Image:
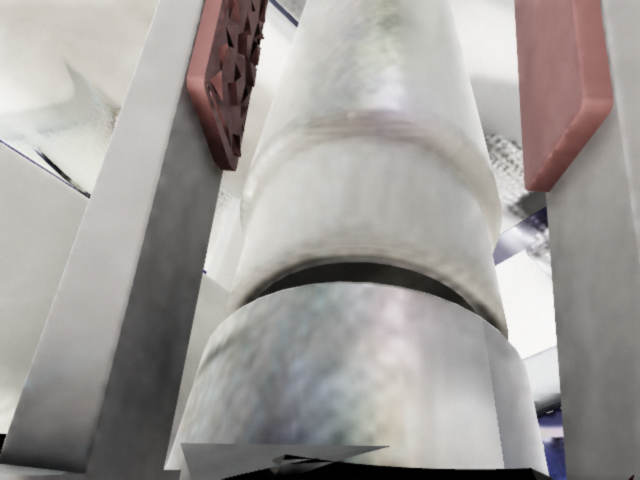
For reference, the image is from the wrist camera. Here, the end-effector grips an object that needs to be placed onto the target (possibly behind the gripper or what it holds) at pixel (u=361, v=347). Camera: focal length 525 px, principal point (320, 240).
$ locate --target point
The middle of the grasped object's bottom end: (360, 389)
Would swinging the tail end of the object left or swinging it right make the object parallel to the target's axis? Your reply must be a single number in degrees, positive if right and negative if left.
0.7

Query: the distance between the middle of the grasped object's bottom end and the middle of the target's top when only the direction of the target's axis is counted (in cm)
0.26 cm

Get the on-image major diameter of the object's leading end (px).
325 px

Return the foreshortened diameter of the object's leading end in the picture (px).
182 px

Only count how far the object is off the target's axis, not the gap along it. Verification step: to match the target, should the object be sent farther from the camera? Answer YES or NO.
NO

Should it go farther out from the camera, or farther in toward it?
Farther in toward the camera, 10.2 mm.

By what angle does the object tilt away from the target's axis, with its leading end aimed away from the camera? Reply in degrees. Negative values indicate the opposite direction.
-0.3

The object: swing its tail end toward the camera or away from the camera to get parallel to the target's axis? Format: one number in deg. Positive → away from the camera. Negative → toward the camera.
-0.3

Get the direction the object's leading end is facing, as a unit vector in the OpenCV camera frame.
[0.11, -0.67, 0.73]

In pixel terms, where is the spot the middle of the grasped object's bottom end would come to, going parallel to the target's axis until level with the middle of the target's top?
(360, 378)

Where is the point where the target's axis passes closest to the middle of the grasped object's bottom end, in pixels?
(361, 359)
